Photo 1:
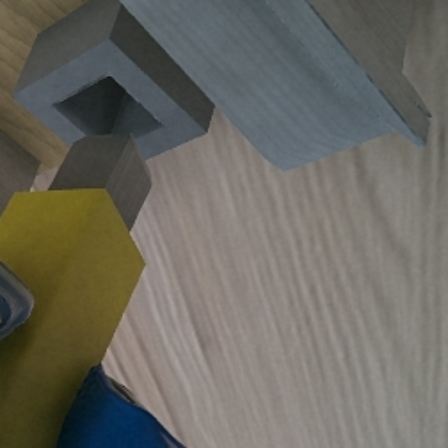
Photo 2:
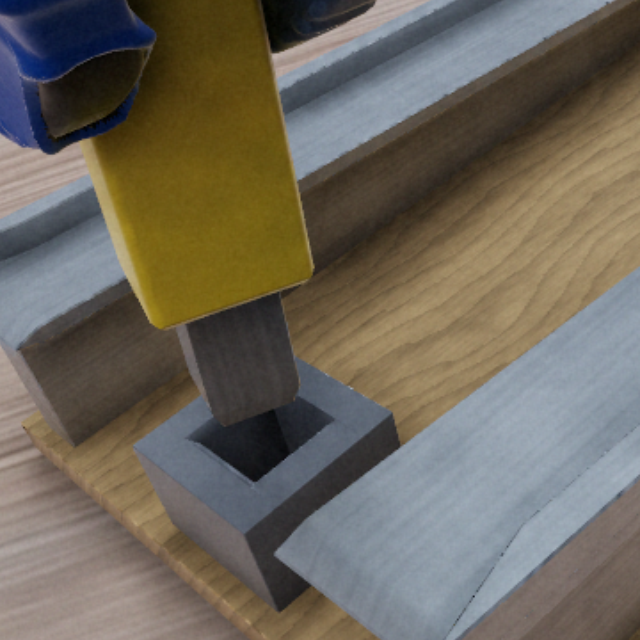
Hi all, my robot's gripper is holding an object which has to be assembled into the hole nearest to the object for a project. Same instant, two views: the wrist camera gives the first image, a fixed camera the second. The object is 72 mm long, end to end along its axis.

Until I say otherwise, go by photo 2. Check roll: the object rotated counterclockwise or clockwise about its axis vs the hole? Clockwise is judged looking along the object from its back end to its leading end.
Clockwise
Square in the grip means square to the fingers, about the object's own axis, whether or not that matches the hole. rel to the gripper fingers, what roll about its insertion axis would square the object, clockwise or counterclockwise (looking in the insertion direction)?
counterclockwise
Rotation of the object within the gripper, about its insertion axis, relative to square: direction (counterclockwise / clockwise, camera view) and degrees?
clockwise, 22°
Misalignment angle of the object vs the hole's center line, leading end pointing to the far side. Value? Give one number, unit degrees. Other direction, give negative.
-5
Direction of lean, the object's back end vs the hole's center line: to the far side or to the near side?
Far side
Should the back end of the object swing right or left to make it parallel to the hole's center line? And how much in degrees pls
5 degrees left
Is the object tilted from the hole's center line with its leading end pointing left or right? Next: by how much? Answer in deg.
5 degrees left
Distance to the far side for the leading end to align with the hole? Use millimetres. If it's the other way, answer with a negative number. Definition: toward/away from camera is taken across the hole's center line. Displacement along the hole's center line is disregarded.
5.3
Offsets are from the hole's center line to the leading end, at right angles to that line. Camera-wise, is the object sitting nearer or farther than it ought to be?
nearer
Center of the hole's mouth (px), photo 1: (106, 115)
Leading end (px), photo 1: (118, 153)
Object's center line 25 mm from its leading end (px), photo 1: (67, 252)
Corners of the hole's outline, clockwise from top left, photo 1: (54, 105), (107, 75), (160, 125), (106, 150)
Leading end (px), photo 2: (249, 396)
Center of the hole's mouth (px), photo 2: (258, 428)
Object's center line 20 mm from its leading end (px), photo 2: (213, 264)
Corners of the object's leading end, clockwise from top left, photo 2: (200, 390), (273, 364), (300, 403), (222, 432)
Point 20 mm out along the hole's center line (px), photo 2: (217, 320)
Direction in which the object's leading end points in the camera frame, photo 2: [0.16, 0.76, 0.63]
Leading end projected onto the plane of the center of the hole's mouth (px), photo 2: (270, 451)
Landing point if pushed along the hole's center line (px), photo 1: (132, 112)
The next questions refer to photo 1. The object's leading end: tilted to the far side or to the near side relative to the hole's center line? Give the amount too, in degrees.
2 degrees to the far side
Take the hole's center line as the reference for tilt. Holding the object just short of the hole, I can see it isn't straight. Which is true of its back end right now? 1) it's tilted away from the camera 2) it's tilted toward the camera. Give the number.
2
